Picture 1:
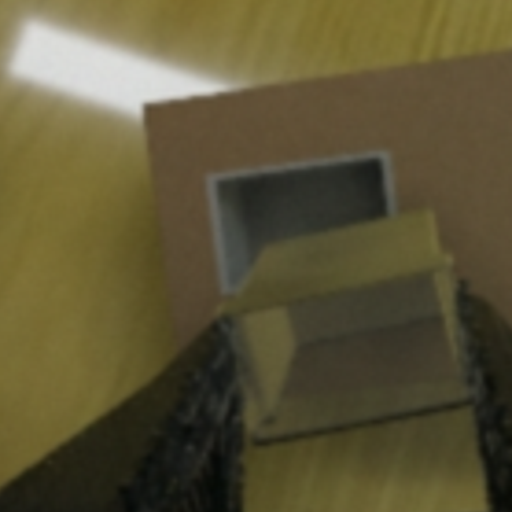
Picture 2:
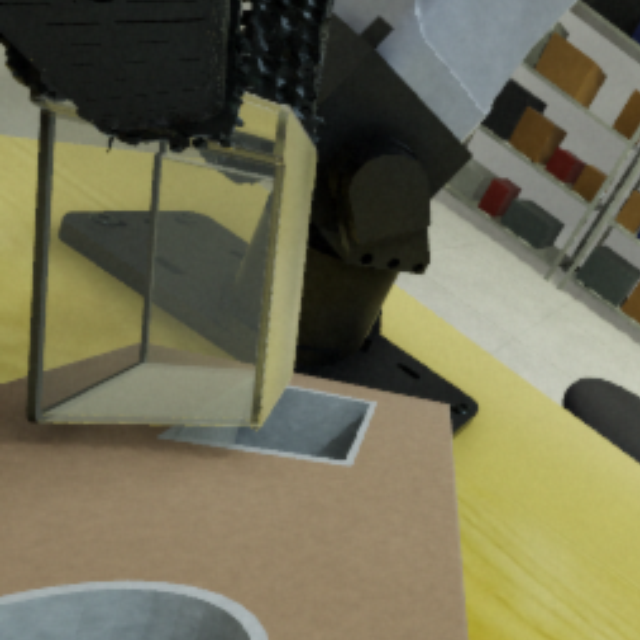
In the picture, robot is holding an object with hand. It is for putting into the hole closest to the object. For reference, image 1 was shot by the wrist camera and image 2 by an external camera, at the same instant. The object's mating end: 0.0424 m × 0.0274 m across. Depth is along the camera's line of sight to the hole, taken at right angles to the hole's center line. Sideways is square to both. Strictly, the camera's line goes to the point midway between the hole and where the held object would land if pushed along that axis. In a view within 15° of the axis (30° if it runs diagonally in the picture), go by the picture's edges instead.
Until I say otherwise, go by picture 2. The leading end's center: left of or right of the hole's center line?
left

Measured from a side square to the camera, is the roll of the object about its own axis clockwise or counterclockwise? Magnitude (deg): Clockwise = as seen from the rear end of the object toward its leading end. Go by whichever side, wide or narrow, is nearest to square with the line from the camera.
clockwise, 13°

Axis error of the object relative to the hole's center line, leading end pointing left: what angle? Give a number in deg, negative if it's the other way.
-8

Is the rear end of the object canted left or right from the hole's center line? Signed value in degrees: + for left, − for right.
8

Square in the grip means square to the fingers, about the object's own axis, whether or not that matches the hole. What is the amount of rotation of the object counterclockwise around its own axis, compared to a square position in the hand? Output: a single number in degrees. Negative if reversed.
7

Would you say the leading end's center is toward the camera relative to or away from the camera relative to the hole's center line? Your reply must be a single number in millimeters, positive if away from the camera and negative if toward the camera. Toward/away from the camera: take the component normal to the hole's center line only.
-9.6
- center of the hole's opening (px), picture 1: (304,223)
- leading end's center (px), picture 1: (361,278)
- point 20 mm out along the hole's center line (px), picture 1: (294,230)
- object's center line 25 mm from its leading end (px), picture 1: (357,308)
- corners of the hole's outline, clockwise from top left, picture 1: (214,180), (380,157), (395,268), (229,288)
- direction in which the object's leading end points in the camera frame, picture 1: [0.12, -0.17, 0.98]
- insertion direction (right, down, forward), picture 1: [0.13, -0.03, 0.99]
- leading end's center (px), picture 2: (192,398)
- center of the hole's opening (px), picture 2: (292,416)
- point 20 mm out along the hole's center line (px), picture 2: (316,334)
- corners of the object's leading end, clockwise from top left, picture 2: (24,431), (140,369), (292,378), (258,434)
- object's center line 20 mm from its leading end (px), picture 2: (201,297)
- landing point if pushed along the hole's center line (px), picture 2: (186,420)
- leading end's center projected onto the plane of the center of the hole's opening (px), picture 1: (363,275)
